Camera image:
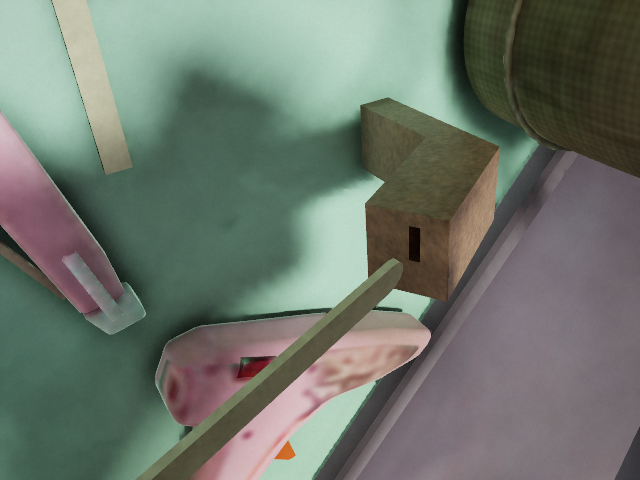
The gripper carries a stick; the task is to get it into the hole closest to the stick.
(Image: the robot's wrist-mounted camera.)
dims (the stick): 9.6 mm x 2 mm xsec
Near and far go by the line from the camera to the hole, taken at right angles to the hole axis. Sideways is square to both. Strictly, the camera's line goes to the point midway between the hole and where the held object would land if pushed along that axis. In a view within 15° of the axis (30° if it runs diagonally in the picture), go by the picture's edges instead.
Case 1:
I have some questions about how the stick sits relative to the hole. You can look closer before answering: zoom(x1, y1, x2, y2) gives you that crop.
zoom(290, 210, 460, 380)
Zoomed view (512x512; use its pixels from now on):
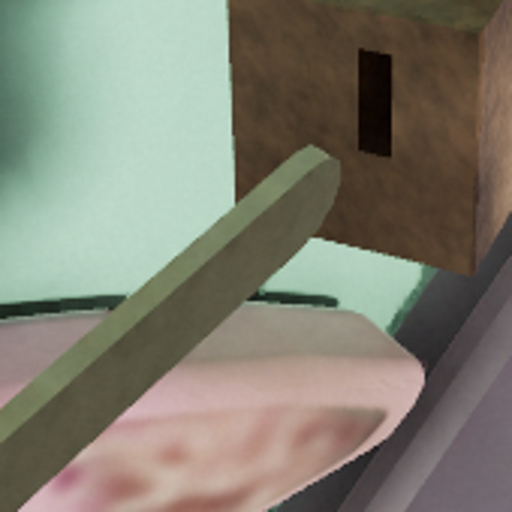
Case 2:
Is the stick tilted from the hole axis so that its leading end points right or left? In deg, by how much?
10 degrees right
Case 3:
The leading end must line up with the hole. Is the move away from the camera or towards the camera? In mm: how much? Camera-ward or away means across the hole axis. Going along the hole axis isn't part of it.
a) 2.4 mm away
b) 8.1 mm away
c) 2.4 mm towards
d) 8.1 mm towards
a
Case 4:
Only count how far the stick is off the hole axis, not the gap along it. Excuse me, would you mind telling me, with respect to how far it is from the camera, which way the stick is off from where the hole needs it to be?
Too near the camera
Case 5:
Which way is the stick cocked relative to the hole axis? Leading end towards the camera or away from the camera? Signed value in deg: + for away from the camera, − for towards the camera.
-9
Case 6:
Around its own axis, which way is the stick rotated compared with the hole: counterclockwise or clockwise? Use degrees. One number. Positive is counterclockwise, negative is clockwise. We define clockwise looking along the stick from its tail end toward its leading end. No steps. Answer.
-11
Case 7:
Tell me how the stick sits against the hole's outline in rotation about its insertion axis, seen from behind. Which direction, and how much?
Clockwise, 11 degrees
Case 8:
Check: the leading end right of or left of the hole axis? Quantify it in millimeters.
0.4 mm right
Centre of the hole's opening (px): (374, 104)
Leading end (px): (331, 172)
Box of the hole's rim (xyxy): [358, 48, 392, 158]
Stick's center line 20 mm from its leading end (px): (178, 309)
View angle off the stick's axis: 50 degrees
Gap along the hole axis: 13.7 mm
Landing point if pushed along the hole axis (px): (391, 89)
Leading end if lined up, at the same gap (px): (314, 187)
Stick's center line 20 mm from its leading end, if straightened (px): (228, 316)
